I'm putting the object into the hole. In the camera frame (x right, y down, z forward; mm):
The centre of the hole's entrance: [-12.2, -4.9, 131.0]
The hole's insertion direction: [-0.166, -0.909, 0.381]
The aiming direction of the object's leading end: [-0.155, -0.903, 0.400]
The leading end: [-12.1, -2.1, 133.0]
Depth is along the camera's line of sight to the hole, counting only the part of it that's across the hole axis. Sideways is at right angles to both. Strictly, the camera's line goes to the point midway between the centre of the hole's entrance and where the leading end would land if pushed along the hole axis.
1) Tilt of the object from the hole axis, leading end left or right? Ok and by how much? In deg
right, 0.6 deg

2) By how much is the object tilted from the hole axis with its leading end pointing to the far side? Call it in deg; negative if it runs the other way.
+1.1

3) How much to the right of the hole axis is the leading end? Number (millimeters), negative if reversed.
0

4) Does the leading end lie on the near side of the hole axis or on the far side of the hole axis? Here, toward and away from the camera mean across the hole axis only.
far side
